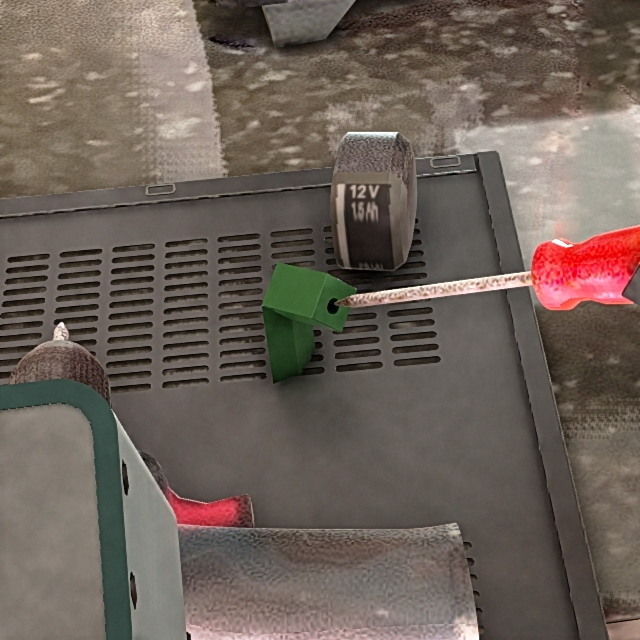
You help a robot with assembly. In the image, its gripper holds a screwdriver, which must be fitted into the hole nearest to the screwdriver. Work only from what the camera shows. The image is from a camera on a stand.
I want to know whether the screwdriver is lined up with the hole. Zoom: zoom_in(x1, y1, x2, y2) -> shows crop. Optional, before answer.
zoom_in(310, 280, 410, 380)
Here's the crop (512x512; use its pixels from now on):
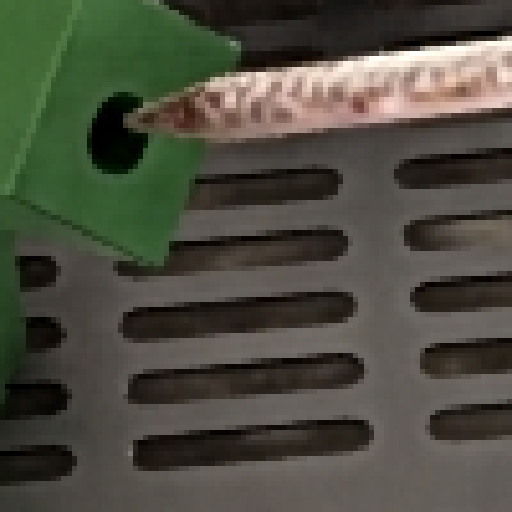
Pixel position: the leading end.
(128, 121)
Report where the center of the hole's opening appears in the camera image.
(119, 135)
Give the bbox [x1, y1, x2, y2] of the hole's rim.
[88, 92, 150, 177]
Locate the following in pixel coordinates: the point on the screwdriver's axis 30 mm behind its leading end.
(458, 78)
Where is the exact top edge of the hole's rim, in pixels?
(130, 92)
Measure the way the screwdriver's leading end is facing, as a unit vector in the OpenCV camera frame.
[-0.77, 0.09, 0.63]
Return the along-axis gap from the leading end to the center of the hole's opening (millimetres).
2.0 mm
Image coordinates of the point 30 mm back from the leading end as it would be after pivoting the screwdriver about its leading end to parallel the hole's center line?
(428, 194)
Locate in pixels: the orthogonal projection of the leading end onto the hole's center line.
(138, 139)
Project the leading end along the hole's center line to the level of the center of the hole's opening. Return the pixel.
(109, 116)
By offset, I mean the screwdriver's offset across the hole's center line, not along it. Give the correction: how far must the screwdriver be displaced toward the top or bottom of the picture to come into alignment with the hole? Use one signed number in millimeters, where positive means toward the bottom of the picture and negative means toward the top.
+1.1 mm
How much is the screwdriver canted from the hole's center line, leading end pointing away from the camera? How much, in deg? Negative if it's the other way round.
-3
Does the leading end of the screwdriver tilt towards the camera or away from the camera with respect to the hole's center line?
Towards
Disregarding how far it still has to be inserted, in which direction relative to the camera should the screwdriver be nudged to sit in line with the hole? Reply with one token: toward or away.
away
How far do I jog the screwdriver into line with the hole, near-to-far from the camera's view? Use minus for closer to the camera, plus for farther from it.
+1.5 mm
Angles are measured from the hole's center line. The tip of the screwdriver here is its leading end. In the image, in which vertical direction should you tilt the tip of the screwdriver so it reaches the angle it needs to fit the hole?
Up
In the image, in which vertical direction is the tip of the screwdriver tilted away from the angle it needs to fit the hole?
Down
